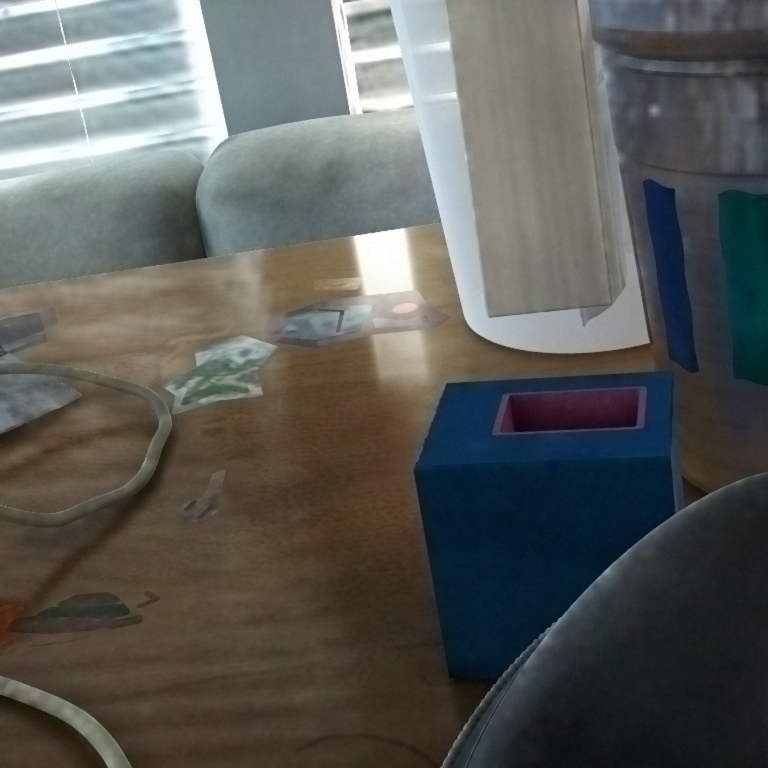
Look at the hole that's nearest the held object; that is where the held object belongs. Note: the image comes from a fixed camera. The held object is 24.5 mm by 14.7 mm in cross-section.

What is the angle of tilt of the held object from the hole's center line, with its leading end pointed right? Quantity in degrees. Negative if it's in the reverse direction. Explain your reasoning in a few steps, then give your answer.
Leading end at [555, 305]
50 mm back along its center line: [522, 44]
If it were straight, that would be at [525, 48]
The difference has a component of 3.2 px left
At about 5.5 px/mm, that's 3.2 / 5.5 = 0.6 mm
Its tail end leans asin(0.6 / 50) = 1° that way, so its leading end points right
Final answer: 1
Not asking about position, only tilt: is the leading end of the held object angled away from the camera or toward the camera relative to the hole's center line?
Toward
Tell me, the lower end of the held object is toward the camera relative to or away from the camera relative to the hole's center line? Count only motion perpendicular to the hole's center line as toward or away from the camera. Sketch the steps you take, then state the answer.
Leading end at [555, 305], hole at [570, 410]
Gap along the axis ≈ 19.0 mm
Pushed straight in, it lands at [565, 393]
Its miss has a component of 17.8 px away from the camera
Scale that way ≈ 2.24 px/mm
Offset = 17.8 / 2.24 = 7.9 mm
Final answer: Away
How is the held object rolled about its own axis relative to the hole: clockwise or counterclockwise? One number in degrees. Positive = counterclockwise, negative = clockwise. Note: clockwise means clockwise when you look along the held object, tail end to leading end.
-3
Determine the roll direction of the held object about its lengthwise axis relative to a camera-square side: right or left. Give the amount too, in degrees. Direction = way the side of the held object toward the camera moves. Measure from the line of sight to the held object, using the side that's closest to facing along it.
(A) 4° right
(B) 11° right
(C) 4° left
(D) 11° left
D
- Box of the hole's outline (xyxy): [499, 388, 639, 433]
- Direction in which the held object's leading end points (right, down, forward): [0.15, 0.97, 0.18]
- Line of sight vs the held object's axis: 82°
